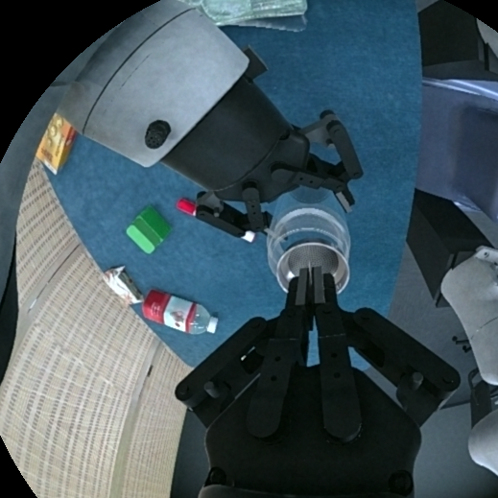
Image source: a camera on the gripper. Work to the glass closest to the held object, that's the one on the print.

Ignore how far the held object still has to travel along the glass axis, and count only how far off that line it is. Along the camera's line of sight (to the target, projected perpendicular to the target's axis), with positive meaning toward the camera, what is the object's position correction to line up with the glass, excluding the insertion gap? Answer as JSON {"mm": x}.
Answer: {"mm": -2}

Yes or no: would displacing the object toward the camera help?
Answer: No

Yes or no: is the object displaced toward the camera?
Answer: Yes

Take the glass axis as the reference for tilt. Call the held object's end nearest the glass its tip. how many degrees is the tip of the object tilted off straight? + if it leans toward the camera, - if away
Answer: -5.8°

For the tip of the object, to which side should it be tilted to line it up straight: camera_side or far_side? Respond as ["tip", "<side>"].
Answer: ["tip", "camera_side"]

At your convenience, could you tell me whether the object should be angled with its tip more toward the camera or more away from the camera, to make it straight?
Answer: Toward

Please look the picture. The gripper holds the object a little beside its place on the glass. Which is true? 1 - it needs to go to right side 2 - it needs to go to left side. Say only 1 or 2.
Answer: 2

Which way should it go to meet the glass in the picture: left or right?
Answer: Left
